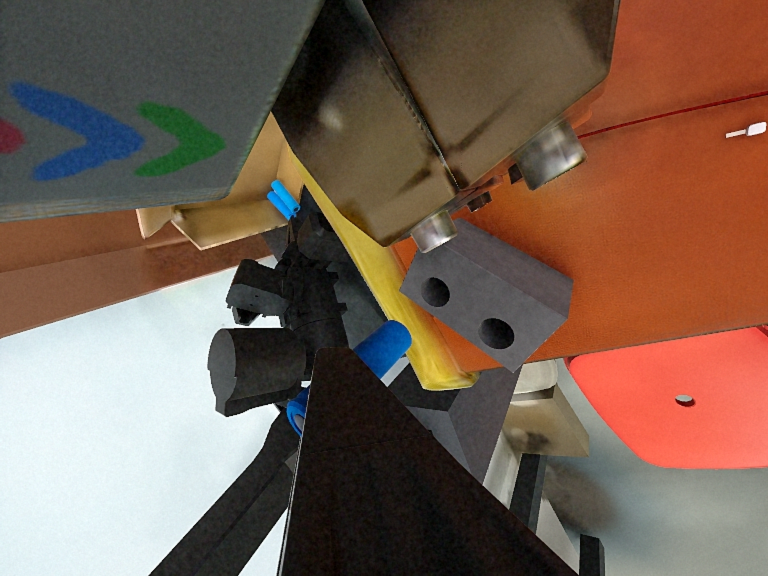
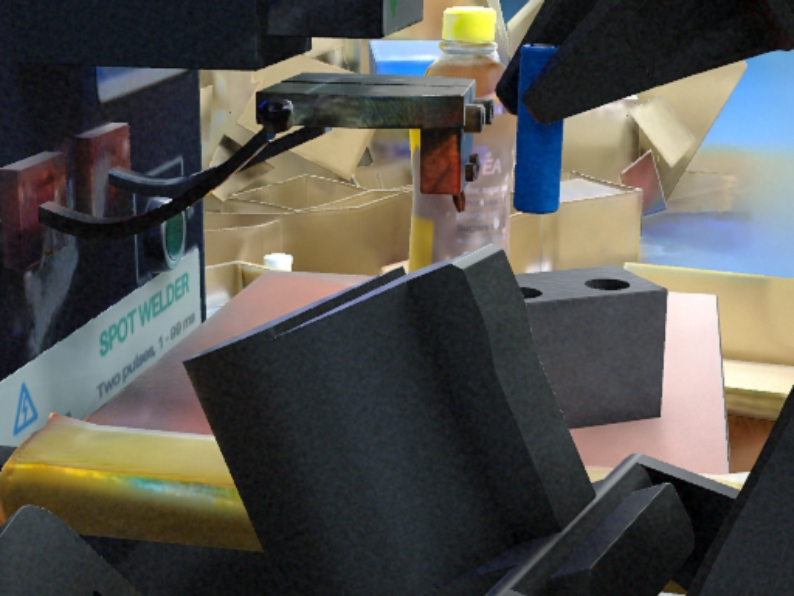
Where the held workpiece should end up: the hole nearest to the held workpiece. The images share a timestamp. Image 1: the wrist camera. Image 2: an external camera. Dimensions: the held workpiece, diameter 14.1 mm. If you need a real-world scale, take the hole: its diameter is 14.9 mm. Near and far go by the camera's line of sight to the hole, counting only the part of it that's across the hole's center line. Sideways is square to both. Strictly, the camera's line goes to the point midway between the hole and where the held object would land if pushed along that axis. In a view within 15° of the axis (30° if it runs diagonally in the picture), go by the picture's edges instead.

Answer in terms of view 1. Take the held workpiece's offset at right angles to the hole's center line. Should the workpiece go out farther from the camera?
No
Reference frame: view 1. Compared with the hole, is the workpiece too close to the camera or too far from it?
Too far
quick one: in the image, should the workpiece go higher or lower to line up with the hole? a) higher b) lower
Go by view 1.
a
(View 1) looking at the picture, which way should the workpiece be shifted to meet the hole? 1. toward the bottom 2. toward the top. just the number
2
